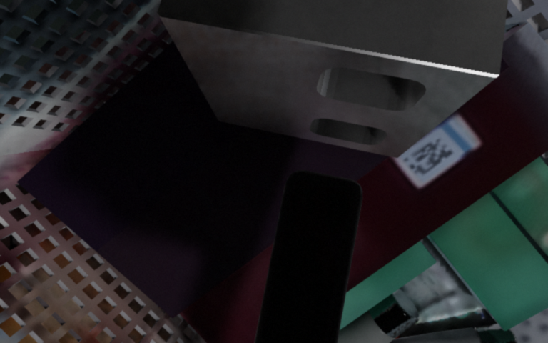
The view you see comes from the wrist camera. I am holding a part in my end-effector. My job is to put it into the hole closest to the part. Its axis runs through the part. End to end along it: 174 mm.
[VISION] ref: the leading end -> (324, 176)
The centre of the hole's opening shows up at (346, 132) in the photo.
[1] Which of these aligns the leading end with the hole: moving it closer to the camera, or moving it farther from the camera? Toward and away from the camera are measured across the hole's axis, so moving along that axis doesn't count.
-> Farther
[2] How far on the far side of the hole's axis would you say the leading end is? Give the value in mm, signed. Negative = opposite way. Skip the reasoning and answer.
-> -4.2
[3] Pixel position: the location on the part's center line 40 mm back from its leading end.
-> (300, 308)
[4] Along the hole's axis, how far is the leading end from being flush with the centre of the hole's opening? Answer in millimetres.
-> 16.9 mm
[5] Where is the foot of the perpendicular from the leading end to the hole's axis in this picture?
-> (336, 181)
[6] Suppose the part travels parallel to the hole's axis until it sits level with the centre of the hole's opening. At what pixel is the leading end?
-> (335, 125)
